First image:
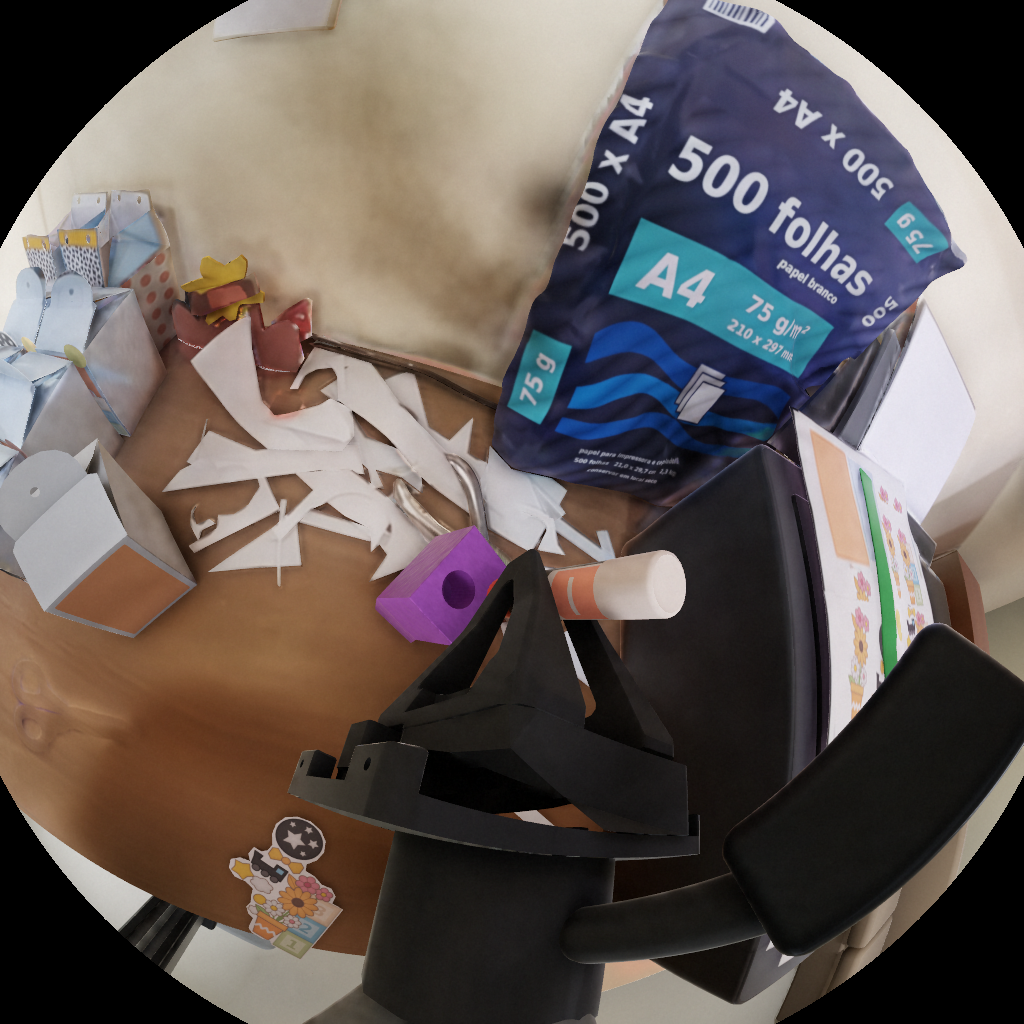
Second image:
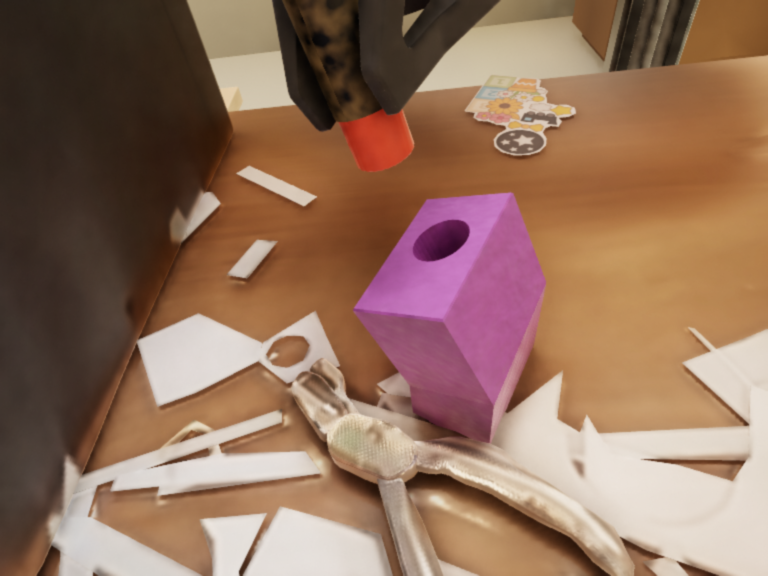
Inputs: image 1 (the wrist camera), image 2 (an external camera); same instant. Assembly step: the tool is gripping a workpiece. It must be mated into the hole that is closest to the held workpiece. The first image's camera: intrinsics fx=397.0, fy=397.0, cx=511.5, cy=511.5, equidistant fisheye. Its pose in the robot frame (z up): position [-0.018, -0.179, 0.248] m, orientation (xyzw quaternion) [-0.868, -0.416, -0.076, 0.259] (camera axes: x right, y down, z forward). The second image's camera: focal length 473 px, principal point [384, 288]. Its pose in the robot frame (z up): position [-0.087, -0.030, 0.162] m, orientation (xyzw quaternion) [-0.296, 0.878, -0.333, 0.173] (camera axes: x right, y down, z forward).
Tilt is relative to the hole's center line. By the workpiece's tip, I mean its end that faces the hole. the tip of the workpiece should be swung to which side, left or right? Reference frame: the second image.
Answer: right
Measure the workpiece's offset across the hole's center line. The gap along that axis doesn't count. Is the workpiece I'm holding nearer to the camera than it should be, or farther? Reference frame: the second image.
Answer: It's farther than it should be.
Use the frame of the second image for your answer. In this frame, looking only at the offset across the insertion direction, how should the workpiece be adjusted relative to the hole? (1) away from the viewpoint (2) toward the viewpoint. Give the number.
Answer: 2
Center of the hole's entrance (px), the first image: [459, 589]
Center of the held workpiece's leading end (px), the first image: [502, 597]
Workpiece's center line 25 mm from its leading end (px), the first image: [539, 595]
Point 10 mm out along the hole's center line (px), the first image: [470, 588]
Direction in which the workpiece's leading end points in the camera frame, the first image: [-0.55, 0.21, 0.81]
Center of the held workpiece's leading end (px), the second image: [386, 157]
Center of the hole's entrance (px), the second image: [440, 239]
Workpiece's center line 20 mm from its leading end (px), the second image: [358, 86]
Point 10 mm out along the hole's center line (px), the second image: [427, 214]
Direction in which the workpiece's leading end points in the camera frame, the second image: [0.35, 0.73, 0.59]
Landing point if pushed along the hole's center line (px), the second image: [429, 237]
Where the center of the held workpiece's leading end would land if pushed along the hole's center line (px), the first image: [463, 598]
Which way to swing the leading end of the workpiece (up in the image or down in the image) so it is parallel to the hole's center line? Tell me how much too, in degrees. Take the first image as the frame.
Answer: 0°
